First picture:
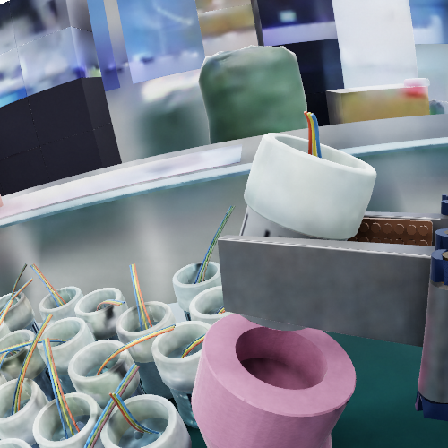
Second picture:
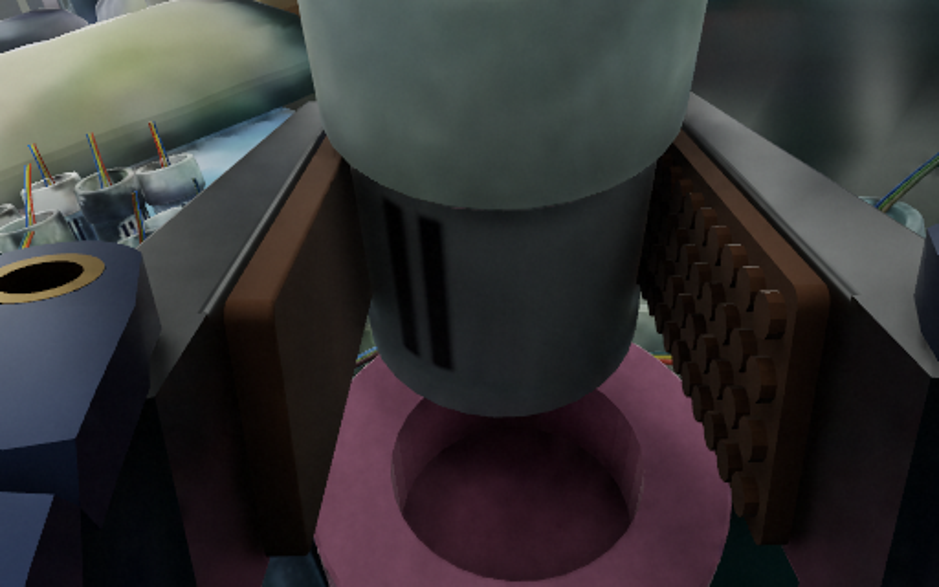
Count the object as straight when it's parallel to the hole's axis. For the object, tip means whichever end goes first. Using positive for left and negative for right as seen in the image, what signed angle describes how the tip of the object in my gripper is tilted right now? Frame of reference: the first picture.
1.6°

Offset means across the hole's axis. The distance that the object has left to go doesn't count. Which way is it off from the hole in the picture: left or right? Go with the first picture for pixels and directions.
Left

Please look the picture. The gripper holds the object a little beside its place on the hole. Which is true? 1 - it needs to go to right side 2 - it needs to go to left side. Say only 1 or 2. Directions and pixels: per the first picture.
1

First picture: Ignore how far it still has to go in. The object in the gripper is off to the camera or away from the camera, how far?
Away from the camera, 1.1 mm.

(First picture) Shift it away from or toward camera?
Toward

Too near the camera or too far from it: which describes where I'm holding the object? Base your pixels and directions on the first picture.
Too far from it.
